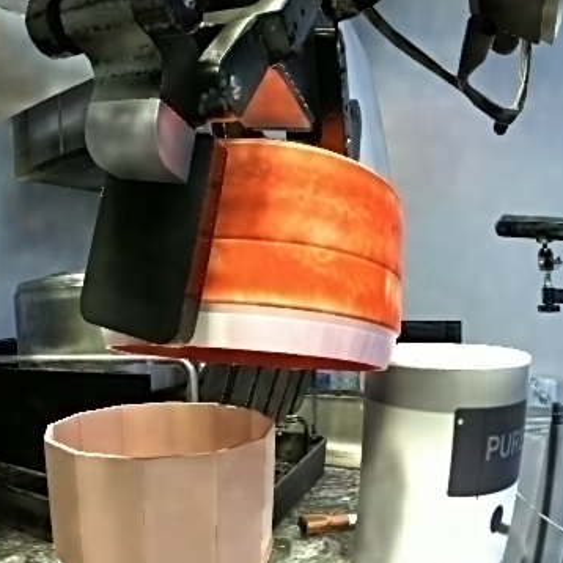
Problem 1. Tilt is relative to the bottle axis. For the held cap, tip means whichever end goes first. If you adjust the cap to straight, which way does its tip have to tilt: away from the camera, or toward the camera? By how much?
Away from the camera, 9 degrees
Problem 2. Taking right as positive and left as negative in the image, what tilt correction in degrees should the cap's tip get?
7°
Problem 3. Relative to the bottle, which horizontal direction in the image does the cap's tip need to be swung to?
Right
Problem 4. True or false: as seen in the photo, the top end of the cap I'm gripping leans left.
False
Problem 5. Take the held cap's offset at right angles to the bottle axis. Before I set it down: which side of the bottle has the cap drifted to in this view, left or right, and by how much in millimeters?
Right, 22.6 millimeters
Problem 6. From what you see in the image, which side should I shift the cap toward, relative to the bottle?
The left
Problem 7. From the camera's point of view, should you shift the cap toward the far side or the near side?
The far side
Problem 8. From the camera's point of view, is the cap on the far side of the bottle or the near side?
The near side
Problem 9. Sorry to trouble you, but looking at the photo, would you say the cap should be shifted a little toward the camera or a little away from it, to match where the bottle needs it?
away
